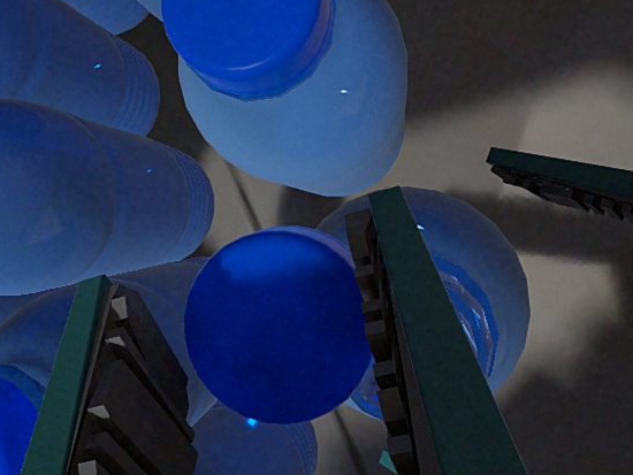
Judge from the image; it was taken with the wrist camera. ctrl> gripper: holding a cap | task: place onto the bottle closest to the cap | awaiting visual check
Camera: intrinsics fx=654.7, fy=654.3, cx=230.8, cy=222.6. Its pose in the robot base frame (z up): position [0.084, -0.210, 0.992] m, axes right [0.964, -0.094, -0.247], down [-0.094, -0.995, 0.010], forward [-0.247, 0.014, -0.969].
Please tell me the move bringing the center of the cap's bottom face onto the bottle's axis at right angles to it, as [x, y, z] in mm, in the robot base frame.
[17.9, -7.3, 0.0]

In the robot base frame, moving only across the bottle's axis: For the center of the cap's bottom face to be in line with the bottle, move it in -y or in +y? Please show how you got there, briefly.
Move right ≈ 18.6 mm, along [1.00, -0.10, 0.00]
Move down in the image ≈ 5.5 mm, along [-0.10, -1.00, 0.00]
y: 18.6 × -0.1 + 5.5 × -1.0 = -7.4 mm
=> -y

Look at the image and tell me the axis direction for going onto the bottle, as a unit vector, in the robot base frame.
[0.00, 0.00, -1.00]

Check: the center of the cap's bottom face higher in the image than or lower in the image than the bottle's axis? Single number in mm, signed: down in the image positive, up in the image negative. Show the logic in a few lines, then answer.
Leading end at [289, 315], bottle at [407, 351]
Gap along the axis ≈ 2.6 mm
Pushed straight on, it lands at [292, 313]
Its miss has a component of 33.8 px up in the image
Scale that way ≈ 6.13 px/mm
Offset = 33.8 / 6.13 = 5.5 mm
=> -5.5

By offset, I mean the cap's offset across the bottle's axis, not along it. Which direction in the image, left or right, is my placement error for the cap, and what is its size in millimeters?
Left, 18.6 mm

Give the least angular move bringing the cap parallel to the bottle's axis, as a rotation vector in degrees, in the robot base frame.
[0, 0, 0]

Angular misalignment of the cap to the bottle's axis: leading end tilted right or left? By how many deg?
0°

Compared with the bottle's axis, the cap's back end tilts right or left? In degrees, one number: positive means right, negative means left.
0

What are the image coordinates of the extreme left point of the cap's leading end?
[203, 312]

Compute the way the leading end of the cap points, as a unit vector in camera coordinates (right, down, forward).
[0.25, -0.01, 0.97]

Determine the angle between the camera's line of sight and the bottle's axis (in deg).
11

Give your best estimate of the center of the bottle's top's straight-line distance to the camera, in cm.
11.0 cm

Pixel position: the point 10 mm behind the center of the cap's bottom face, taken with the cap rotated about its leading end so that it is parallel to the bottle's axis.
[278, 325]
